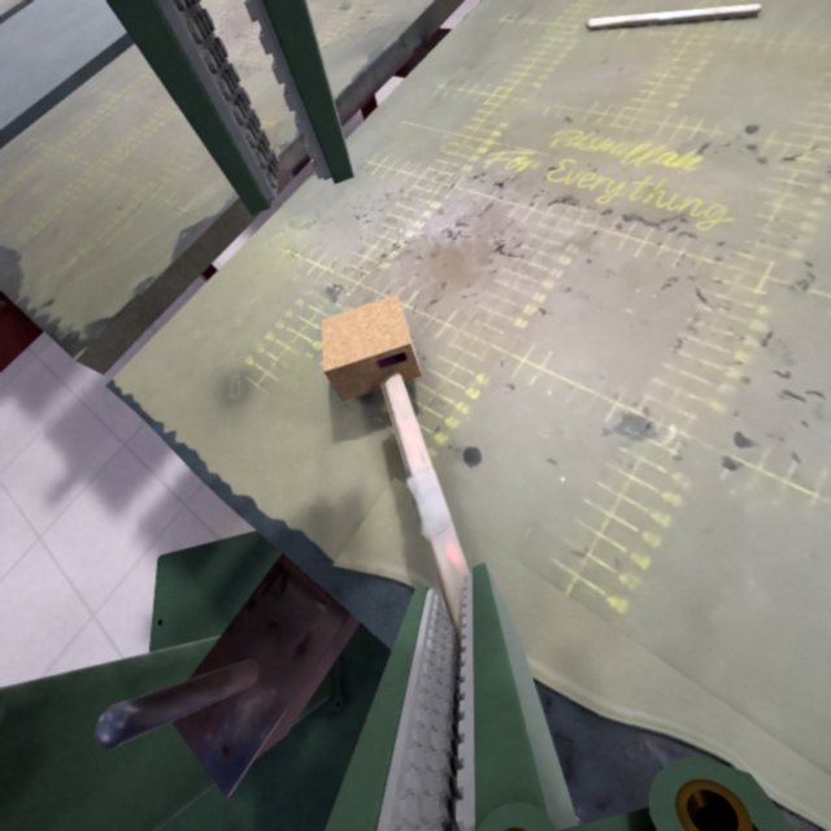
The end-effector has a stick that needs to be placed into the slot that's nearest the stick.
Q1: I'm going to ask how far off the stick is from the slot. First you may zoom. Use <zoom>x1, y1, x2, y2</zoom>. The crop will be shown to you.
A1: <zoom>320, 330, 450, 460</zoom>
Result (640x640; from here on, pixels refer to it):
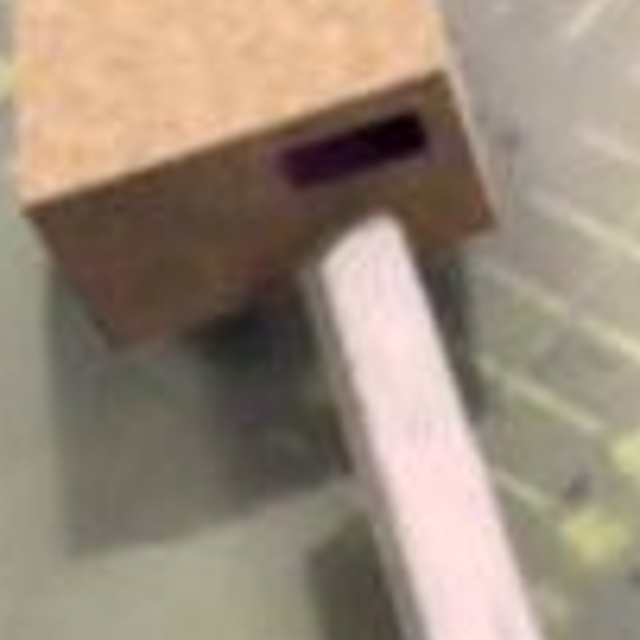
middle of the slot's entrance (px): (354, 151)
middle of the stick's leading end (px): (343, 229)
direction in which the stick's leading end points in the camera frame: [-0.27, -0.77, 0.58]
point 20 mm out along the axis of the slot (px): (384, 295)
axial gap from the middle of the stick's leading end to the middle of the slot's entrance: 5.2 mm
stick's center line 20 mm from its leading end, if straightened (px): (372, 379)
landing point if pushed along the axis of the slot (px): (336, 193)
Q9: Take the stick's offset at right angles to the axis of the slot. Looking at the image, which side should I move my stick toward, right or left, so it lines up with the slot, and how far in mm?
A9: Right, 2.6 mm
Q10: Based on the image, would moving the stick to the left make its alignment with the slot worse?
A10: Yes
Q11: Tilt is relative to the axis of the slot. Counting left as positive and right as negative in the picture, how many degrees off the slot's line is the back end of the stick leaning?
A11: -5°
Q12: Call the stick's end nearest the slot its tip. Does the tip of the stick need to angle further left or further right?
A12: Further right
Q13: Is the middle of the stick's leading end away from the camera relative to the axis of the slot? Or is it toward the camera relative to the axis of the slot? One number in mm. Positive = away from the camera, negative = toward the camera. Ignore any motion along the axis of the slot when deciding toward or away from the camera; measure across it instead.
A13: 4.9
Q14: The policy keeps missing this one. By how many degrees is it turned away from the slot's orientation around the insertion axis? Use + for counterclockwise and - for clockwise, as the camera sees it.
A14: 14°
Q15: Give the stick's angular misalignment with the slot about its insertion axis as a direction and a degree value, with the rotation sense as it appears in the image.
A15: anticlockwise 14 deg
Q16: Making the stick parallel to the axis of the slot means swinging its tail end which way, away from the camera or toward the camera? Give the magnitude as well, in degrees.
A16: 4° toward
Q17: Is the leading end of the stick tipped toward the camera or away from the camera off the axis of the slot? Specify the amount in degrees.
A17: 4° toward
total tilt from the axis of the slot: 6°
